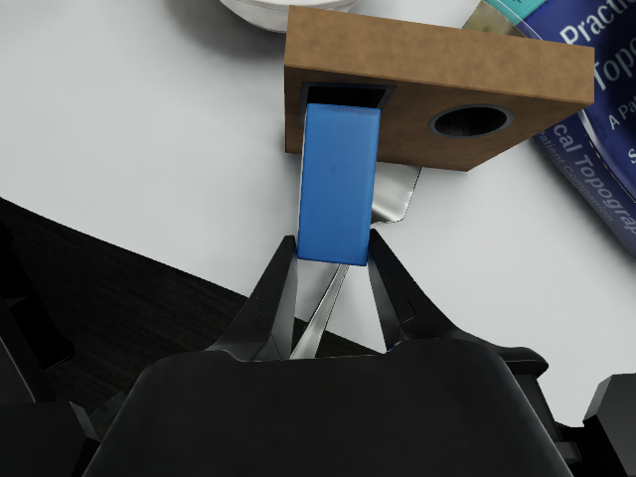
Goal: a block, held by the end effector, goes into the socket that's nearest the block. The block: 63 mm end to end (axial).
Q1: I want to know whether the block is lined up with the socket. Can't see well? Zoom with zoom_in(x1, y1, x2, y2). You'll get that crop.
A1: zoom_in(200, 40, 470, 310)
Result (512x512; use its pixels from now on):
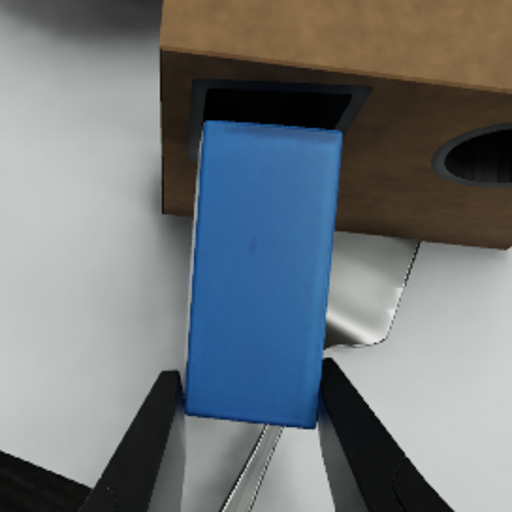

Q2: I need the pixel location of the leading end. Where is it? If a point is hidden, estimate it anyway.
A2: [262, 141]

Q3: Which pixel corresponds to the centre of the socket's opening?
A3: [266, 129]

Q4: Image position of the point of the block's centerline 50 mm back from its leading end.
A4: [244, 356]

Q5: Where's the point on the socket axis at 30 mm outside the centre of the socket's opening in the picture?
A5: [257, 253]

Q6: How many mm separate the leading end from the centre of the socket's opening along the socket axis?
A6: 4.4 mm

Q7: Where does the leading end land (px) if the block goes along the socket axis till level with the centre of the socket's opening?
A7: [264, 123]

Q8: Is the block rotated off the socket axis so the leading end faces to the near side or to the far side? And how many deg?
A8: near side, 11°

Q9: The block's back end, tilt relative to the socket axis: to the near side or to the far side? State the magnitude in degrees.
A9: far side, 11°

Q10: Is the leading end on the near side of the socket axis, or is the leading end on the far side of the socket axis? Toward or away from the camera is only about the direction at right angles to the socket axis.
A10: near side

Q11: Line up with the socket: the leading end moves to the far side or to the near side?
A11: far side
